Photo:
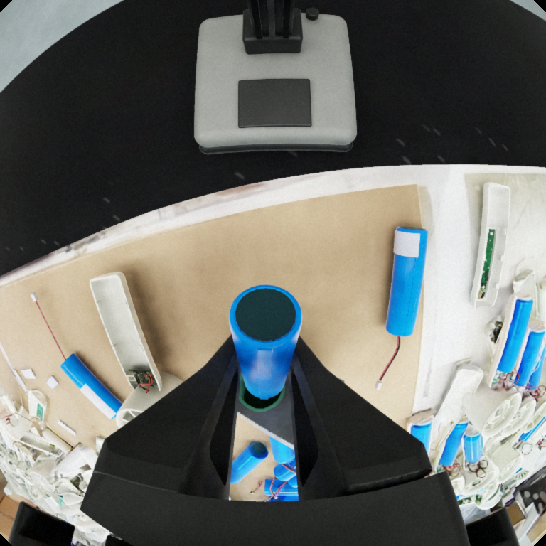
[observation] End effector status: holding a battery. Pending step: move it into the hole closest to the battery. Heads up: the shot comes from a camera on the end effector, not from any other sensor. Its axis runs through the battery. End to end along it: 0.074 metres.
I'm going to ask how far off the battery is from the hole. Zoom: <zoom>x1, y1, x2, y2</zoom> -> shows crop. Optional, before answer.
<zoom>200, 300, 350, 450</zoom>
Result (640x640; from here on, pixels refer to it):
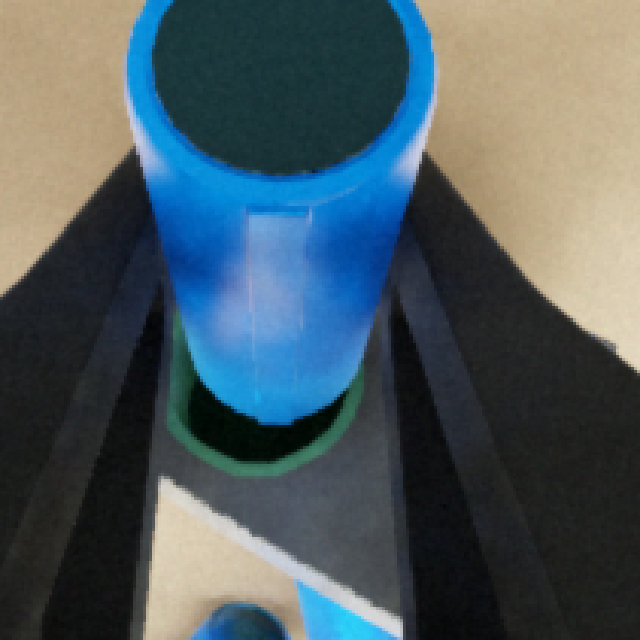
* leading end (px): (276, 342)
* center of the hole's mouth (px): (257, 374)
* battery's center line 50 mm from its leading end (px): (278, 194)
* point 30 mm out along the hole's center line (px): (235, 299)
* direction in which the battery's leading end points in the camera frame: [-0.03, 0.62, 0.78]
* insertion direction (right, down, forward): [0.03, 0.65, 0.76]
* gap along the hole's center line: 0.0014 m
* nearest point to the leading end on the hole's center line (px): (256, 371)
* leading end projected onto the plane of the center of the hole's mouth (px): (277, 345)

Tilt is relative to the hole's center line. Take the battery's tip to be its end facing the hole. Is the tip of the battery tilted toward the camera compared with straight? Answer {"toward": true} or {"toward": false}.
{"toward": false}

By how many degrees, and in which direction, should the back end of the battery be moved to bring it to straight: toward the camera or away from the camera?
3°, away from the camera

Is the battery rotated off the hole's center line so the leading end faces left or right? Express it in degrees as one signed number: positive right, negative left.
-3

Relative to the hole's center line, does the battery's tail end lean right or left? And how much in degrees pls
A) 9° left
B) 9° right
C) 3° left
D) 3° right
D

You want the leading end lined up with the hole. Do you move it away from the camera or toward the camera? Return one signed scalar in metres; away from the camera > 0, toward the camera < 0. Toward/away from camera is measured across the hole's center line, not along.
-0.0032

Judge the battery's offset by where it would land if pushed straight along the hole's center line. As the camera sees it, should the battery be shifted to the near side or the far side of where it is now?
the near side
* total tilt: 4°
